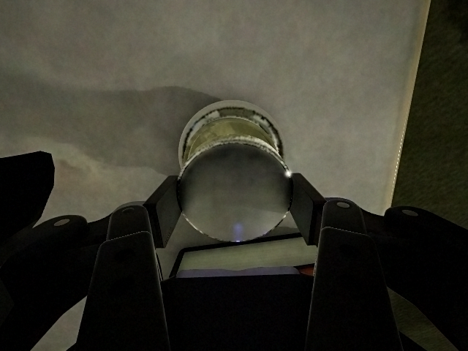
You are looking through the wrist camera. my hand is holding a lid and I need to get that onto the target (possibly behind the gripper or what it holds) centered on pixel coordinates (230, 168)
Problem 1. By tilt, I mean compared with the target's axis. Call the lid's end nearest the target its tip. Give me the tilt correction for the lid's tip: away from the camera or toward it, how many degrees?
Away from the camera, 5°

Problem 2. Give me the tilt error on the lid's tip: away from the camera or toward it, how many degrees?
Toward the camera, 5°

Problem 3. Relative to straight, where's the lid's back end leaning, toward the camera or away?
It's leaning away from the camera.

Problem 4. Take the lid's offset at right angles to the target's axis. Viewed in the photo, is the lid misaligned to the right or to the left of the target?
Right

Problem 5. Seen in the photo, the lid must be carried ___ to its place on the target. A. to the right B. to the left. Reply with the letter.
B

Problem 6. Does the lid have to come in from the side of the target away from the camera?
Yes
